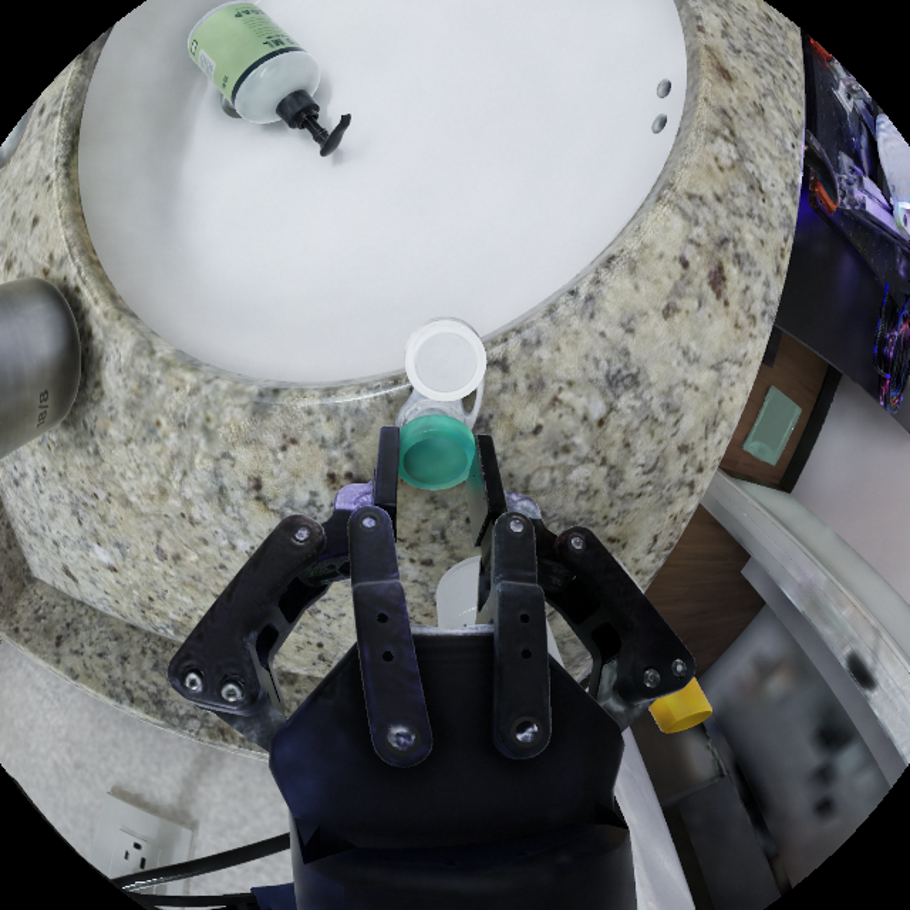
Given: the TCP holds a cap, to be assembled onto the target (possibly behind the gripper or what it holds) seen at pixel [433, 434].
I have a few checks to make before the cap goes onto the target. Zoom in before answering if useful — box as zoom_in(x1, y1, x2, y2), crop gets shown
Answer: zoom_in(320, 360, 470, 510)
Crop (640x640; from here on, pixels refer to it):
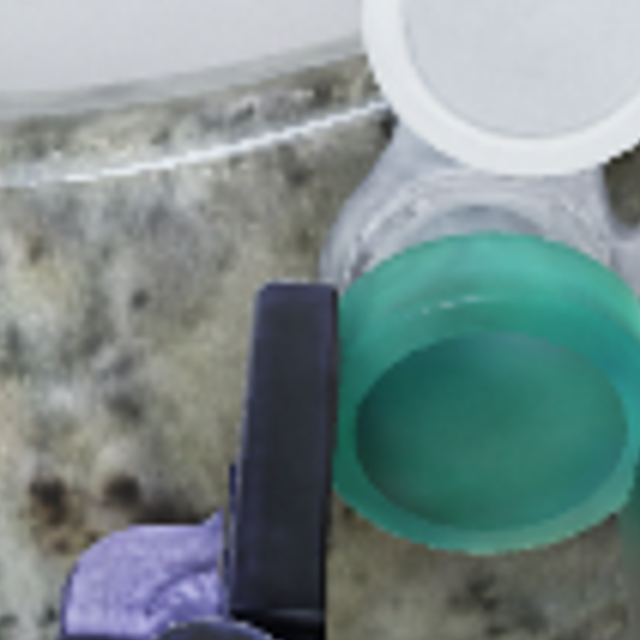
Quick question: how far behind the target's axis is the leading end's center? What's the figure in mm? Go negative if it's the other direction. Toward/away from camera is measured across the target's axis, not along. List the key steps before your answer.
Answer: Leading end at [487, 367], target at [482, 319]
Gap along the axis ≈ 11.2 mm
Pushed straight on, it lands at [482, 318]
Its miss has a component of 0.9 px toward the viewer
Scale that way ≈ 9.56 px/mm
Offset = 0.9 / 9.56 = 0.1 mm
=> -0.1
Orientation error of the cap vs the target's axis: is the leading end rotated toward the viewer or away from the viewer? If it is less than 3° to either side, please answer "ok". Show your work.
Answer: If it were straight, the cap would be seen about 25° from end-on
It's seen about 41° from end-on
Its back end leans 41 - 25 = 16° away from the viewer, so its leading end points toward the viewer
=> toward
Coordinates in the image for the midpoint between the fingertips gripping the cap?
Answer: [487, 370]
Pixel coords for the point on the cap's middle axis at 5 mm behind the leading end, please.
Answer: [489, 405]
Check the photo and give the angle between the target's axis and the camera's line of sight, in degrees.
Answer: 23
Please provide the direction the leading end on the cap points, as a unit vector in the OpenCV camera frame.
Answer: [-0.08, -0.68, 0.73]
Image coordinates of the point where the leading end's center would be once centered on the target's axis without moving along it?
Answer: [487, 368]
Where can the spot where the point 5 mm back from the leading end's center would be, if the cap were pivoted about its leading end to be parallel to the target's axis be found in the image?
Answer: [489, 391]
